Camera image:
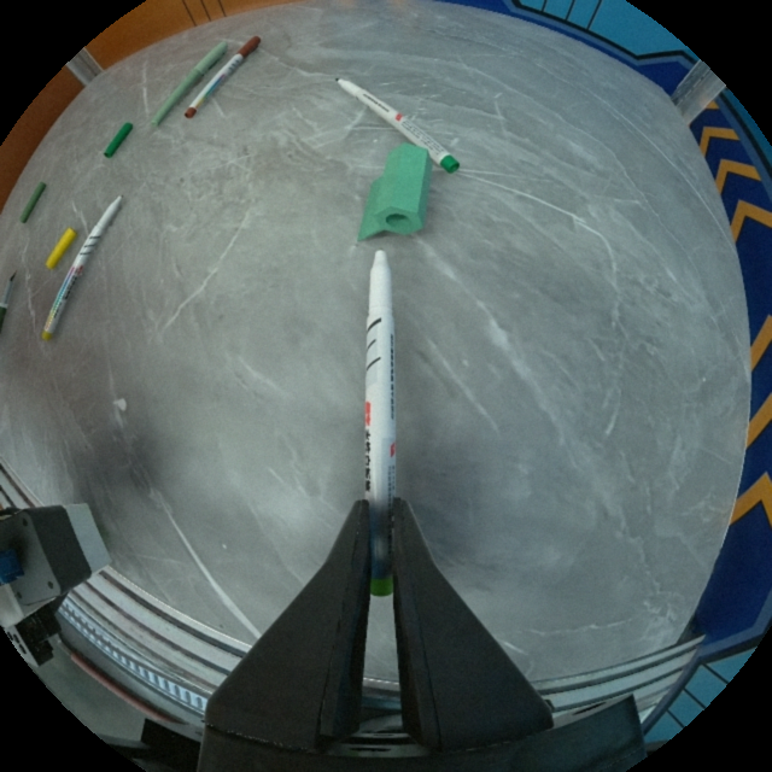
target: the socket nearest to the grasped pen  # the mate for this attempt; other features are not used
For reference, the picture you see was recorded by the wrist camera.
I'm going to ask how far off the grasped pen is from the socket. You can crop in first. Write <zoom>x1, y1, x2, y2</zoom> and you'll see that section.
<zoom>330, 190, 470, 330</zoom>
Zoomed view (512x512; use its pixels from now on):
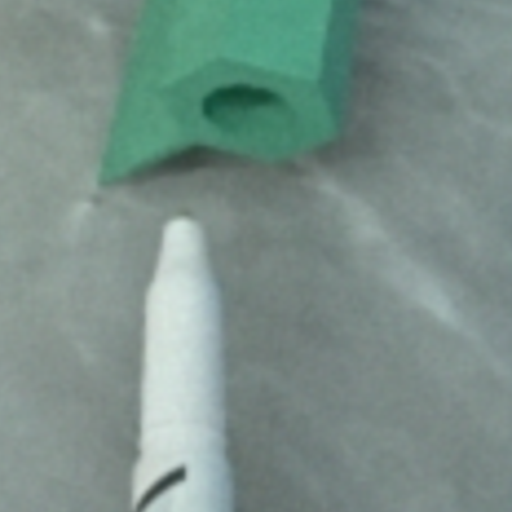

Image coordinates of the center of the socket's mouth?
[249, 112]

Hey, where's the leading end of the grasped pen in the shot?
[184, 212]

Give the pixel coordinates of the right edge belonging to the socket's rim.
[296, 122]

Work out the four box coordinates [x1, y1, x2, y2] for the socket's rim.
[202, 85, 296, 138]

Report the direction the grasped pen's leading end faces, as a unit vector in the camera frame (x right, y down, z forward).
[0.00, -0.98, 0.20]

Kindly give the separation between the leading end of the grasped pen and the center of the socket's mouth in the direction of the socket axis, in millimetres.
15.7 mm

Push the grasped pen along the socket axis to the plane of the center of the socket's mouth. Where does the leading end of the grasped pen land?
[207, 103]

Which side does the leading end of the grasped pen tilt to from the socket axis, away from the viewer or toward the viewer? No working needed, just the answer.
Away

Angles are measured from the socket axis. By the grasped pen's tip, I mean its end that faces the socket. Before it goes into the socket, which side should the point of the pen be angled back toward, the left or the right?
It should be angled back toward the right.

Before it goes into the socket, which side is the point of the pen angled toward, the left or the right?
It's angled toward the left.
